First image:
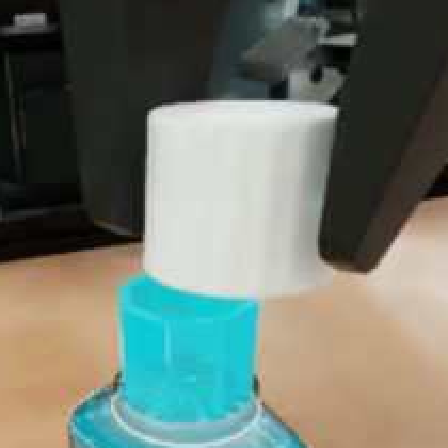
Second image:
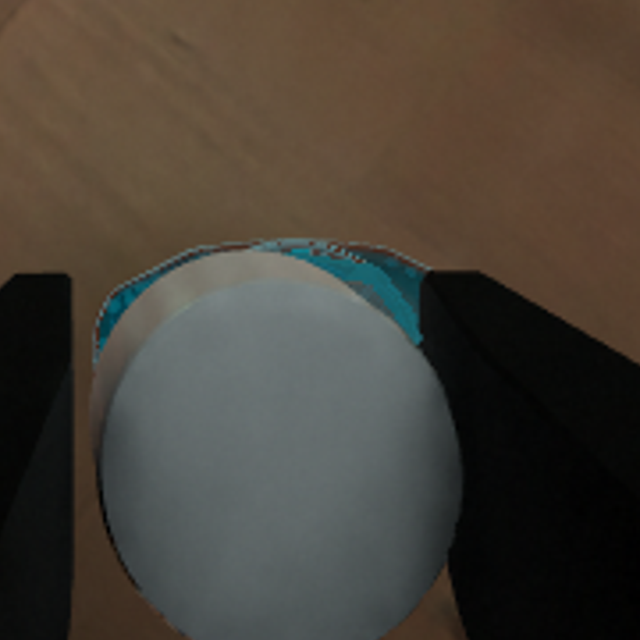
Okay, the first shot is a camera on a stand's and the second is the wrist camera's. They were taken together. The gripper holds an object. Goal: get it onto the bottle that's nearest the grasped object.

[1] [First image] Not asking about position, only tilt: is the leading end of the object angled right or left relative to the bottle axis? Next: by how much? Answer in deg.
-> 0.0 degrees
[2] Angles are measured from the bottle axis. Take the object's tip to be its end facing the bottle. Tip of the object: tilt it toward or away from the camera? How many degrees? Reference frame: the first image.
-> Away, 5.1°
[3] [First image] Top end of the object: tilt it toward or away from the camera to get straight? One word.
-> toward
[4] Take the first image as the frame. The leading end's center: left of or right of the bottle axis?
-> Right
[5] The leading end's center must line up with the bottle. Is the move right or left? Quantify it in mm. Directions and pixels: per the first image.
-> Left, 6 mm
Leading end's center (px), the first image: (237, 267)
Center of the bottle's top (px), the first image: (186, 293)
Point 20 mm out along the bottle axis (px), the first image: (189, 130)
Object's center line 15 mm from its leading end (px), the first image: (244, 139)
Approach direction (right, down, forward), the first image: [0.03, 0.86, 0.50]
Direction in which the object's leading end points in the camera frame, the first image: [0.01, 0.90, 0.43]
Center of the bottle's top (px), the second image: (320, 373)
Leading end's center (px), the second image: (250, 417)
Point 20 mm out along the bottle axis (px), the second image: (355, 392)
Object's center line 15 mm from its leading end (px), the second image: (275, 459)
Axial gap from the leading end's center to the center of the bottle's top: 4 mm
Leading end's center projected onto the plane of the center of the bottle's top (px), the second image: (247, 412)
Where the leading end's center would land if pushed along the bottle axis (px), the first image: (236, 294)
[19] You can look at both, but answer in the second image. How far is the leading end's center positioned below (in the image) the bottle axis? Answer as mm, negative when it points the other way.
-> +3
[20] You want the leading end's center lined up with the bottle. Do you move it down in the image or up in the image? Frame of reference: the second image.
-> Up
